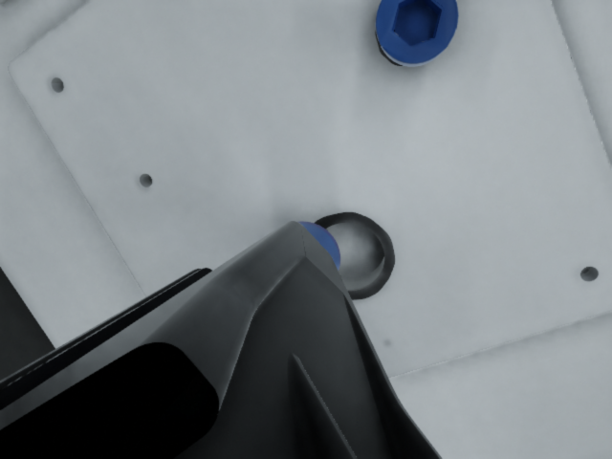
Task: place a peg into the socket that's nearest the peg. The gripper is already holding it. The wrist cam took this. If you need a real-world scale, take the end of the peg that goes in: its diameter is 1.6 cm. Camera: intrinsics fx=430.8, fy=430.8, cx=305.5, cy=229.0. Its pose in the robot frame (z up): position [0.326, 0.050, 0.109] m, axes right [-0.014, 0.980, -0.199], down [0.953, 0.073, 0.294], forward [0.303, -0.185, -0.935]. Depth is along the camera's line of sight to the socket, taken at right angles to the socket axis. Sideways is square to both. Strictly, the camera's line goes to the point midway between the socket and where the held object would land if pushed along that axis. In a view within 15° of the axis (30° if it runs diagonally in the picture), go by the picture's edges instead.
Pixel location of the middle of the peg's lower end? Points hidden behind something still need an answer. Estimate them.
(304,256)
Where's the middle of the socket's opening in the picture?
(347,257)
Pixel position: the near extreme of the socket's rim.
(362,225)
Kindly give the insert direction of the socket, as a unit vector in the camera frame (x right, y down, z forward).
[0.20, -0.29, 0.93]
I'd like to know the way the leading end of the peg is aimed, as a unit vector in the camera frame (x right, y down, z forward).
[0.22, -0.23, 0.95]
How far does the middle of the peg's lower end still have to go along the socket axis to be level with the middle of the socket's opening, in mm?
8 mm
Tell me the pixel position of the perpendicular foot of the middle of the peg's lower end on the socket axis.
(343,270)
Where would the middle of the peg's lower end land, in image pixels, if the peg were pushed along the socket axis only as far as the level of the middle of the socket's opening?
(311,244)
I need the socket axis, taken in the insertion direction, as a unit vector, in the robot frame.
[0.00, 0.00, -1.00]
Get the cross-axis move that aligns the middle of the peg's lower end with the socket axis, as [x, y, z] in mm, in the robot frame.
[2.5, 8.6, 0.0]
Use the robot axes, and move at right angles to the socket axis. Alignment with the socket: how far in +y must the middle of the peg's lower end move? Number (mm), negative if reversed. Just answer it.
+9
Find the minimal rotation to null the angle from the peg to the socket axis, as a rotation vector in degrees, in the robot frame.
[-1, 4, 0]
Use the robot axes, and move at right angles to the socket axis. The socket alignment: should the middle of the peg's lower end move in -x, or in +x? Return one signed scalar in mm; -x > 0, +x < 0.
-2
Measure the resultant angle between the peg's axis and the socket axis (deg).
4°
